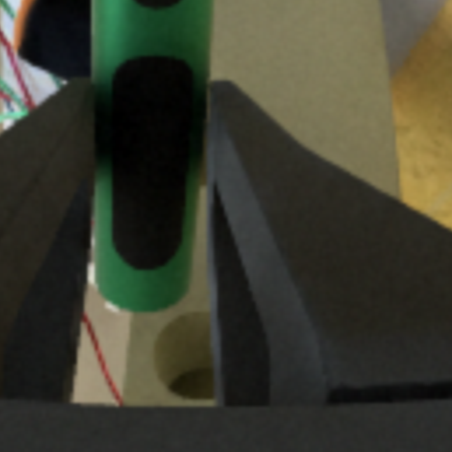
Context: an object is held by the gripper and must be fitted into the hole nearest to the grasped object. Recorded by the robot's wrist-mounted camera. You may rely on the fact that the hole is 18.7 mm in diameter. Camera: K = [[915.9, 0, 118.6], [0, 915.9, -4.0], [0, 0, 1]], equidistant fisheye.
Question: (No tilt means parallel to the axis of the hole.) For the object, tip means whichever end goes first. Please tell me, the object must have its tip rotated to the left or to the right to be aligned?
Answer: To the right.
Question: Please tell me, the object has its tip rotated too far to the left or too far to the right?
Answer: Too far to the left.
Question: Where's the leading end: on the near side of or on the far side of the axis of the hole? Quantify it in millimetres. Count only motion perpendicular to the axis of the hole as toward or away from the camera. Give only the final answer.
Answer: 2.9 mm to the far side
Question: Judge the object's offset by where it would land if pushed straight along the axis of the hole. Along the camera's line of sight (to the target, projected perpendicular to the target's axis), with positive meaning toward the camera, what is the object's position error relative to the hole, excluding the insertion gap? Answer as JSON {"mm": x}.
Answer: {"mm": -2.9}
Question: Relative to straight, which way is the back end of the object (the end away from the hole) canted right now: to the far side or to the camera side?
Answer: Far side
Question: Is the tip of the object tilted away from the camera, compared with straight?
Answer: No
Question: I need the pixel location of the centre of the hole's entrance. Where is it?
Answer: [201, 354]
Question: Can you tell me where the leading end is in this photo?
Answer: [143, 278]
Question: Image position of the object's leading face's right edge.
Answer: [191, 276]
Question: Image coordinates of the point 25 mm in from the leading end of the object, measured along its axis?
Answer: [147, 166]
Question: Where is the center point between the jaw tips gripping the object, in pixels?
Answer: [152, 118]
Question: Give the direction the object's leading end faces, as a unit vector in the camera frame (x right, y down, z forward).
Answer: [-0.01, 0.86, 0.52]
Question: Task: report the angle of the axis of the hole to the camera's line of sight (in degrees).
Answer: 22
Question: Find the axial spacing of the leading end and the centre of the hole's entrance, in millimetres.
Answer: 29.7
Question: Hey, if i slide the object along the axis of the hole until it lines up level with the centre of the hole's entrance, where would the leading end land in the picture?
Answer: [155, 346]
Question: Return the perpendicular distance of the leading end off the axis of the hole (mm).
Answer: 9.0
